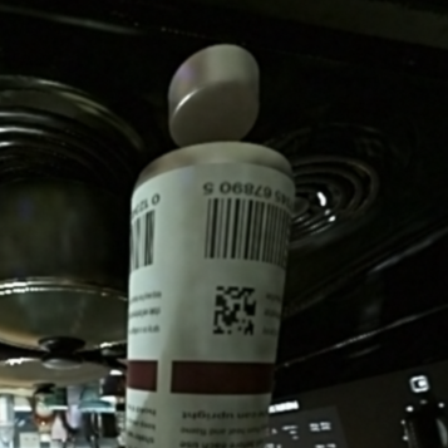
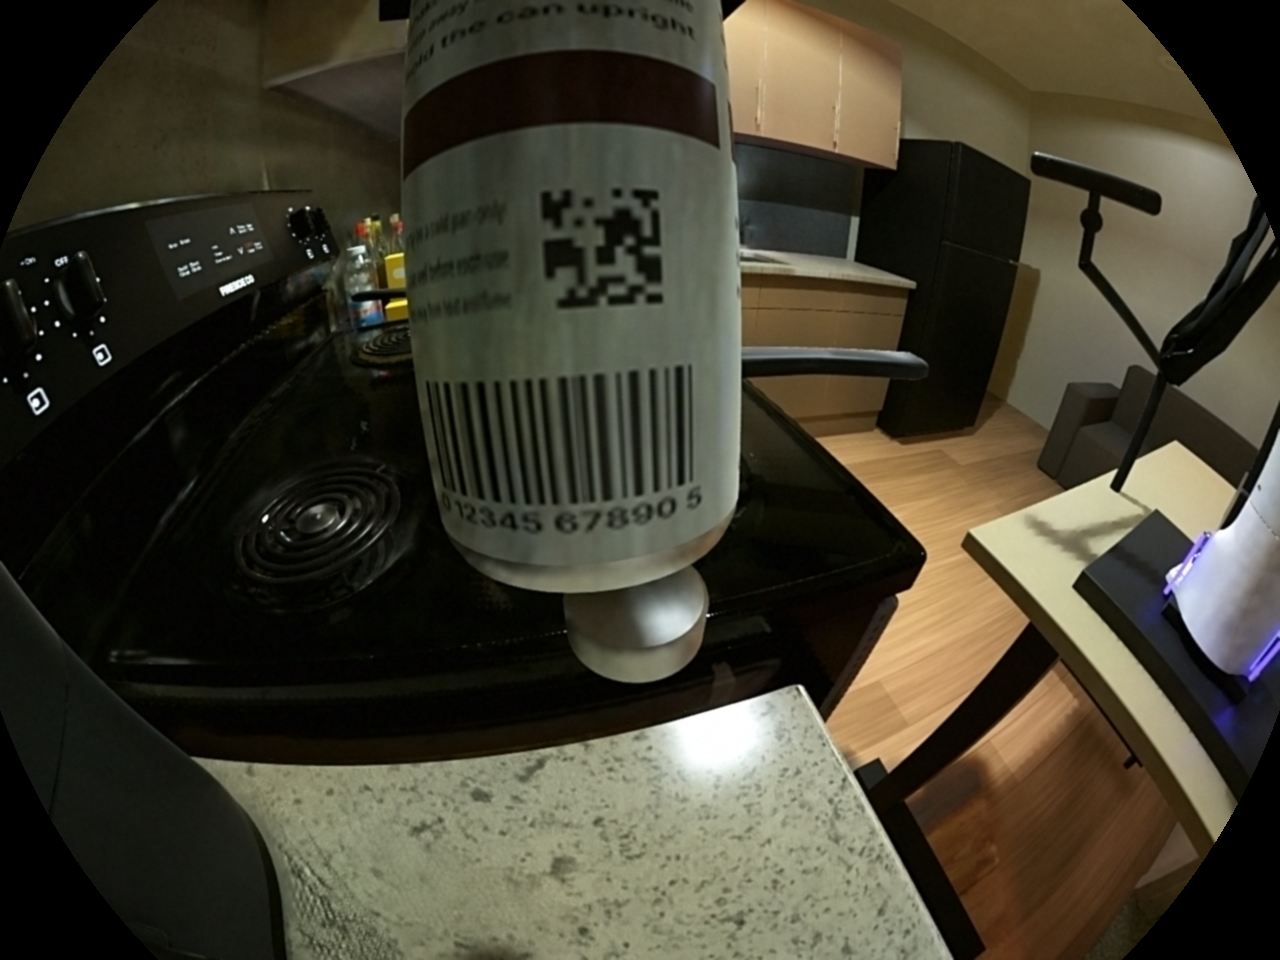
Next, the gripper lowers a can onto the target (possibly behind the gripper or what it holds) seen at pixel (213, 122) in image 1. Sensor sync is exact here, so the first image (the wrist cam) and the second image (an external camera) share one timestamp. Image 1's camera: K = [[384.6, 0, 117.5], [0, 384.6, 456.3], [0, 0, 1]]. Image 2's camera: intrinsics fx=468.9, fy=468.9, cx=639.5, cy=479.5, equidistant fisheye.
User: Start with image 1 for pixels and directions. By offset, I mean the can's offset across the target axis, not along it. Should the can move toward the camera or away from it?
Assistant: toward
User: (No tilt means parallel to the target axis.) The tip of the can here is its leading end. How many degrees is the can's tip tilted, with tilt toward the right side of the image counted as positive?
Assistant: 5.8°
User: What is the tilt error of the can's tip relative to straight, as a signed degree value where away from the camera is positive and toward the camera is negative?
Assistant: -12.0°
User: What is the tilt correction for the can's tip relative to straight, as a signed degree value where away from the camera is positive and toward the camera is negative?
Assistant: +12.0°
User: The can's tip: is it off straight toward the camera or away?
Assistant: Toward, by 12.0°.
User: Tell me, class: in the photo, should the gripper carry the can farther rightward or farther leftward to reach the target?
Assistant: It should carry it farther rightward.
